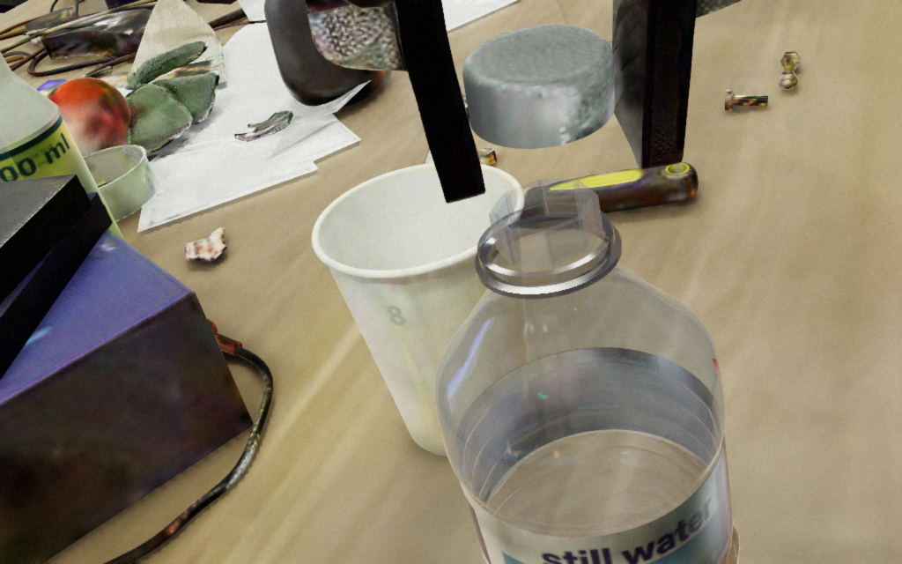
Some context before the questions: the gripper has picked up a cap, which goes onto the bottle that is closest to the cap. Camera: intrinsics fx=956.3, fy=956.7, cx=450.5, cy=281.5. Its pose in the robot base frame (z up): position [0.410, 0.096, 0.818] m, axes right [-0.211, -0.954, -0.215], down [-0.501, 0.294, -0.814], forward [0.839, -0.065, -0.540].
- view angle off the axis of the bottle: 60.6°
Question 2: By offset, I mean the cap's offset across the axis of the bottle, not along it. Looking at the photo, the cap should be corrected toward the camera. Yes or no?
No
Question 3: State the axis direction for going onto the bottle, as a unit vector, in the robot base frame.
[0.00, 0.00, -1.00]
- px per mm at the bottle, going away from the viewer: 2.5
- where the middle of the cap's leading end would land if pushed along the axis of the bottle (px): (560, 216)
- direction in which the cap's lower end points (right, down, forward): [0.17, 0.78, 0.60]
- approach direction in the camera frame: [0.21, 0.81, 0.54]
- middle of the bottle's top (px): (542, 204)
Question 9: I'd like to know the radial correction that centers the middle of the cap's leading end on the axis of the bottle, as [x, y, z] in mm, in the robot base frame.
[6.3, 1.6, 0.0]
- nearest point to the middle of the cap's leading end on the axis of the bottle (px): (523, 101)
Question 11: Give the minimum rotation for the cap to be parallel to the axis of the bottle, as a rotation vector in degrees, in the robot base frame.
[-2, 4, 0]
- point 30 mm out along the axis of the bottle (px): (515, 59)
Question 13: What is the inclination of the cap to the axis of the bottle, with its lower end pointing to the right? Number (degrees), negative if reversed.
-2.5
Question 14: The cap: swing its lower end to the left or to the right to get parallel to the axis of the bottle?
right
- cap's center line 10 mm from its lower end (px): (535, 58)
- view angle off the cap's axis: 62.4°
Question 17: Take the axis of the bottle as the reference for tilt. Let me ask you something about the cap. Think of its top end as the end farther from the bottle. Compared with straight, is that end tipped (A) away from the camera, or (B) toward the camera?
B
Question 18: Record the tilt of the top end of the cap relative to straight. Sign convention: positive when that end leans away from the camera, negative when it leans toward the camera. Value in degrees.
-3.6°
